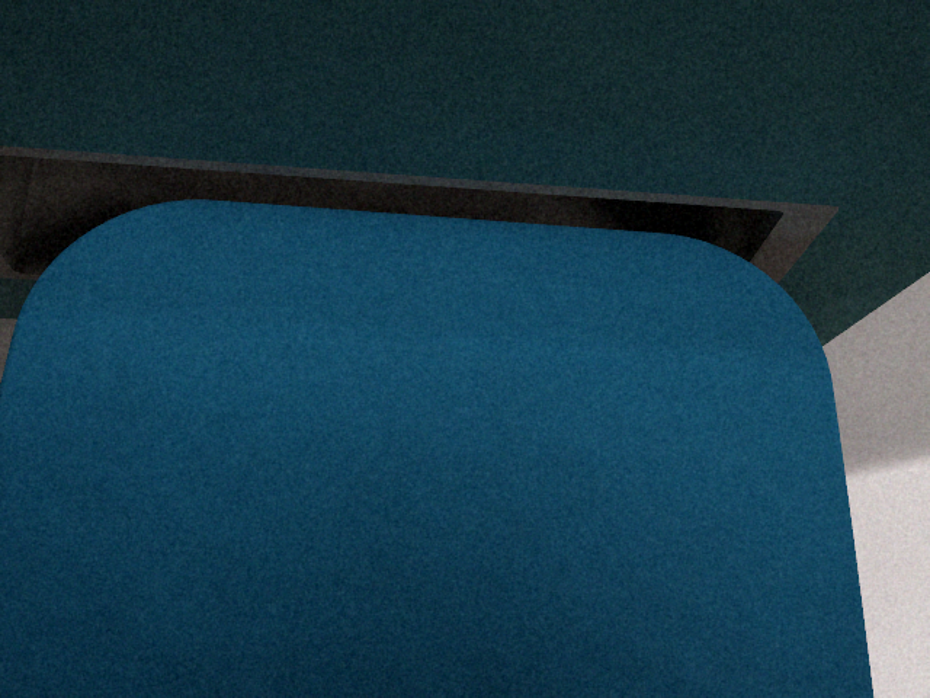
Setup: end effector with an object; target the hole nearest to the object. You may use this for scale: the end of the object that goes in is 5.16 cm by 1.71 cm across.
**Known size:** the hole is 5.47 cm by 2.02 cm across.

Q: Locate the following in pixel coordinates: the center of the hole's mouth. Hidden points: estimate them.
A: (368, 246)
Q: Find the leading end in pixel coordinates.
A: (433, 273)
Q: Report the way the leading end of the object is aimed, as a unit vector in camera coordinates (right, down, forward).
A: [0.03, -0.90, 0.44]
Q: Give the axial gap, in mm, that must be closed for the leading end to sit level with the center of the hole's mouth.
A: 0.9 mm
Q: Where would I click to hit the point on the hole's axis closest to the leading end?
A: (367, 258)
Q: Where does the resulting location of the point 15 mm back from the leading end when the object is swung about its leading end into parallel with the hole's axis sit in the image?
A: (422, 482)
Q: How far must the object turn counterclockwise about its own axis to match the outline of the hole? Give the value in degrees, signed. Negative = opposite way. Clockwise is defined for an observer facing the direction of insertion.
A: 0
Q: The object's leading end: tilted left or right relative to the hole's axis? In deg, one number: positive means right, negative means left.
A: 0
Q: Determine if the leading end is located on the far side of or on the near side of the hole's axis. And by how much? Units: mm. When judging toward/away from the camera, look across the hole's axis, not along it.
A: 2.0 mm to the far side
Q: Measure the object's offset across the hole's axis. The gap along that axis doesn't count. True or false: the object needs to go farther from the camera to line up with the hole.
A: False
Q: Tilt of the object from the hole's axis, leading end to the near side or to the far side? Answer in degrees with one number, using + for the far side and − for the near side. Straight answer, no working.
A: 9
